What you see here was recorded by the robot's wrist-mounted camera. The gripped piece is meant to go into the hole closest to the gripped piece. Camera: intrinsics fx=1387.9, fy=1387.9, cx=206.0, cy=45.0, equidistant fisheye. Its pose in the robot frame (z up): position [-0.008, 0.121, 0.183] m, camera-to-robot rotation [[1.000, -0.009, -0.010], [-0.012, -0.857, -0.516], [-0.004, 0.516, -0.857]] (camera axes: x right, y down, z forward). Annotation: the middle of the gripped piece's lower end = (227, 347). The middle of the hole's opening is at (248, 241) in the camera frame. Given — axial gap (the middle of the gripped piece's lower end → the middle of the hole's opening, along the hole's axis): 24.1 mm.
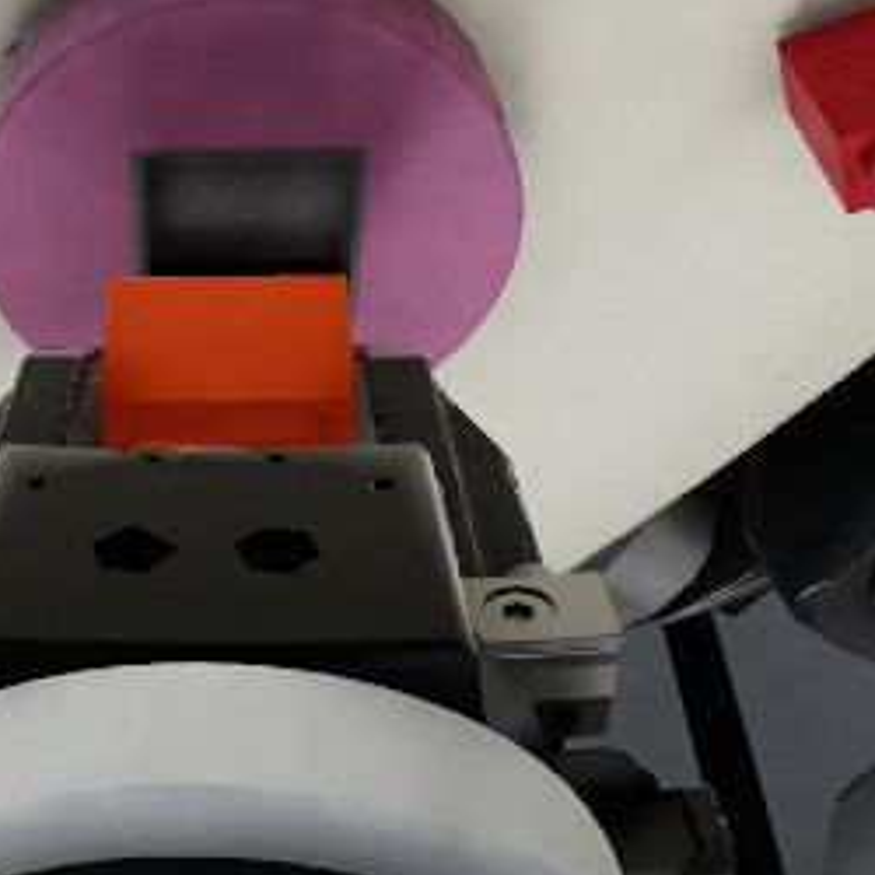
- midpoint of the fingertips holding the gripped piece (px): (229, 361)
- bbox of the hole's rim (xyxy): [138, 154, 358, 319]
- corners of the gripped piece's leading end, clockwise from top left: (108, 275), (346, 274), (334, 410), (122, 411)
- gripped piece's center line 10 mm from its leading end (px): (228, 406)
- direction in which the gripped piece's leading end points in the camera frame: [0.01, -0.64, 0.77]
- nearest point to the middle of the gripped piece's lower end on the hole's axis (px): (251, 350)
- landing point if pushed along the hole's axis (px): (226, 239)

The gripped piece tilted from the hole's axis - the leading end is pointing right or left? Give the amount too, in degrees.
0 deg

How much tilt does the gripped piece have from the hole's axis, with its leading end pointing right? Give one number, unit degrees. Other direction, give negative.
0

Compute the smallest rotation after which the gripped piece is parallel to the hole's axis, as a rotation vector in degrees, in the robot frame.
[-9, 0, 0]

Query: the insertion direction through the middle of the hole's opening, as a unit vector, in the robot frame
[0.00, 0.00, -1.00]

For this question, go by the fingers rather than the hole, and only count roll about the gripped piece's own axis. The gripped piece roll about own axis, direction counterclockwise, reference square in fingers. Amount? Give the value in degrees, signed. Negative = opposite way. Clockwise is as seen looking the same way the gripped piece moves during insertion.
-1

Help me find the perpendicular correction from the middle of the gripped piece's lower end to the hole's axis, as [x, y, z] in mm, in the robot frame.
[3.3, -0.4, 0.0]

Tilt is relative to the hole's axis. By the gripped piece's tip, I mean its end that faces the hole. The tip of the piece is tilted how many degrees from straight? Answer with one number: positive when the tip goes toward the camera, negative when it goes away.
+9°

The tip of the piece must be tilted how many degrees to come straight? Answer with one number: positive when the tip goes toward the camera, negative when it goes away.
-9°
